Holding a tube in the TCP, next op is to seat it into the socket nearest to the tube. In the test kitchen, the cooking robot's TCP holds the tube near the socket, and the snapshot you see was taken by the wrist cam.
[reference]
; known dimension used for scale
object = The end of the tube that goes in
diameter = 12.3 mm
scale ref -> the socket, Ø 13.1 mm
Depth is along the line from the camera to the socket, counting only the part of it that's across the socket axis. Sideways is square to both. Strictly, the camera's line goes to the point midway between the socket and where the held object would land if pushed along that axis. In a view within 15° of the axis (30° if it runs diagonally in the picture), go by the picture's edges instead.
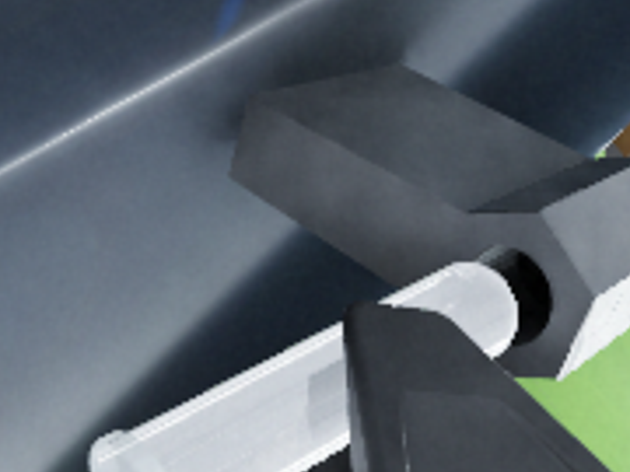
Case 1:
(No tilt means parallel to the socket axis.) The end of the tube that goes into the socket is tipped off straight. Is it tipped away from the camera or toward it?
toward
